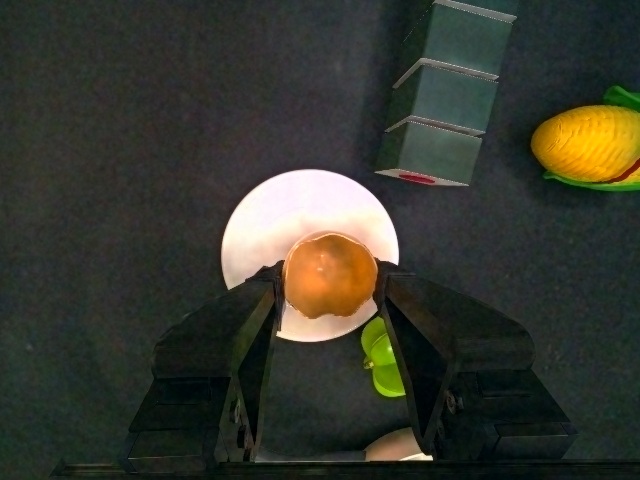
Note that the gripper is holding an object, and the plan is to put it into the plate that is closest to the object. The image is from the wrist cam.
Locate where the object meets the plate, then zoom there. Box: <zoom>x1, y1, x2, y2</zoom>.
<zoom>130, 90, 420, 380</zoom>
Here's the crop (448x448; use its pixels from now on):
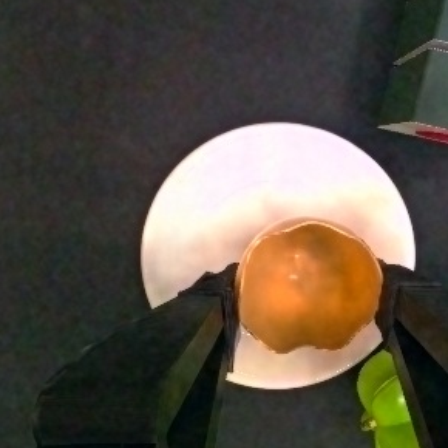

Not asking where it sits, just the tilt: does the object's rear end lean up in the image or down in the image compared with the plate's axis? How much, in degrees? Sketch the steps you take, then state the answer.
Leading end at (294, 252)
30 mm back along its center line: (310, 296)
If it were straight, that would be at (303, 277)
The difference has a component of 19.0 px down in the image
At about 3.37 px/mm, that's 19.0 / 3.37 = 5.6 mm
Its rear end leans asin(5.6 / 30) = 11° that way, so its leading end points up in the image
Final answer: 11° down

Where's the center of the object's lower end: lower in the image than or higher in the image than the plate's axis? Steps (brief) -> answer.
Leading end at (294, 252), plate at (279, 263)
Gap along the axis ≈ 5.8 mm
Pushed straight in, it lands at (293, 248)
Its miss has a component of 14.4 px up in the image
Scale that way ≈ 2.68 px/mm
Offset = 14.4 / 2.68 = 5.4 mm
Final answer: Higher

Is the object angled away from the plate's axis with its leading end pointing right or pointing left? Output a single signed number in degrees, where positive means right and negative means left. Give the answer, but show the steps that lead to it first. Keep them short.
Leading end at (294, 252)
30 mm back along its center line: (310, 296)
If it were straight, that would be at (303, 277)
The difference has a component of 7.9 px right
At about 3.5 px/mm, that's 7.9 / 3.5 = 2.3 mm
Its rear end leans asin(2.3 / 30) = 4° that way, so its leading end points left
Final answer: -4

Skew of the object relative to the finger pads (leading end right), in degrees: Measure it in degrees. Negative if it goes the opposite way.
-9

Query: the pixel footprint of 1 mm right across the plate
2.8

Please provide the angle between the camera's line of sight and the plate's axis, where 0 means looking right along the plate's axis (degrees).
15

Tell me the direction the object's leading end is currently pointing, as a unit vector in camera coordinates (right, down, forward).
[-0.16, -0.37, 0.92]

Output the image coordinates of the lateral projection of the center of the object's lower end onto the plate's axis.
(280, 268)
